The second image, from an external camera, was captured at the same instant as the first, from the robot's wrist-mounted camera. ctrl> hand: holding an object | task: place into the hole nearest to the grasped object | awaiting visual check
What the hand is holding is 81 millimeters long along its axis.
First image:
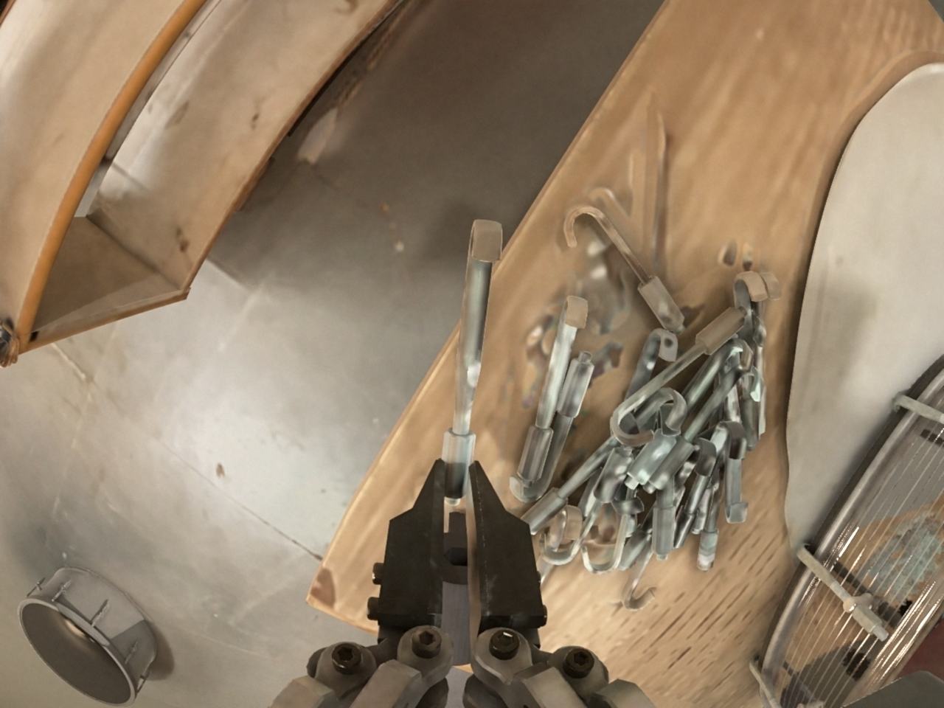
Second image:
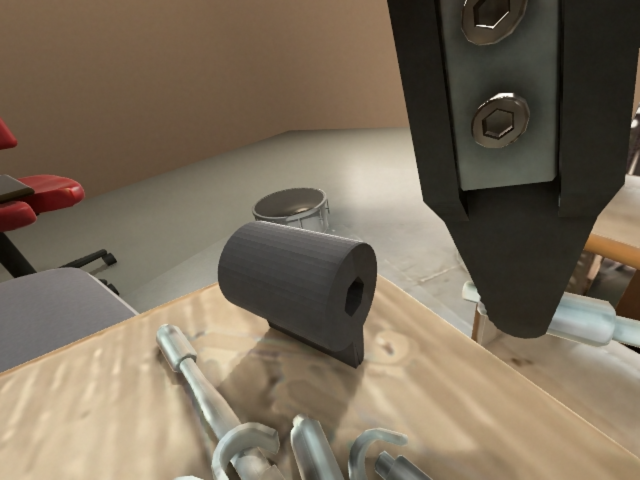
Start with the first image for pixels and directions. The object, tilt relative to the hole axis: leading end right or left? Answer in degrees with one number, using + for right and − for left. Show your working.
Leading end at [452, 503]
50 mm back along its center line: [471, 339]
If it were straight, that would be at [468, 338]
The difference has a component of 2.8 px right
At about 3.78 px/mm, that's 2.8 / 3.78 = 0.7 mm
Its tail end leans asin(0.7 / 50) = 1° that way, so its leading end points left
So: -1
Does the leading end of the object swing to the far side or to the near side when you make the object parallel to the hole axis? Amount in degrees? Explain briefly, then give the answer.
If it were straight, the object would be seen about 60° from end-on
It's seen about 59° from end-on
Its tail end leans 60 - 59 = 1° to the near side, so its leading end points to the far side
So: near side, 1 degree
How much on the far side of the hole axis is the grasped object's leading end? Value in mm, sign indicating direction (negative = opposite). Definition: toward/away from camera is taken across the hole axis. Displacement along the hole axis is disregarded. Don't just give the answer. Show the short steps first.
The first image: leading end at [452, 503], hole at [460, 556]
The second image: leading end at [463, 289], hole at [354, 296]
Let g be the gap along the axis, d the offset away from the first image's camera, and s the offset to the right in the first image
s ≈ -4.5 mm
In the first image it looks 15.6 mm out along the axis: 0.81 g + 0.59 d + 0.01 s = 15.6
In the second image it looks -9.1 mm across the axis (down is positive): 0.74 d + 0.67 s = -9.1
Solving: g = 25.3 mm, d = -8.2 mm
So: -8.2
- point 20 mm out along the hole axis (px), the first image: [466, 506]
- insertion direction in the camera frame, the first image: [-0.10, 0.97, 0.21]
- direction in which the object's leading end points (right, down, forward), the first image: [-0.12, 0.97, 0.23]
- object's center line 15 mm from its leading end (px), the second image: [547, 310]
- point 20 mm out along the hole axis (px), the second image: [429, 321]
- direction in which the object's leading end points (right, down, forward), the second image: [-0.81, -0.17, 0.56]
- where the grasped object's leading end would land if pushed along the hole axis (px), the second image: [361, 263]
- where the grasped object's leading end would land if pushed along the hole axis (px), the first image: [445, 569]
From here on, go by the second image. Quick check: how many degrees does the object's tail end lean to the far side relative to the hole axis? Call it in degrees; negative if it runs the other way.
-1
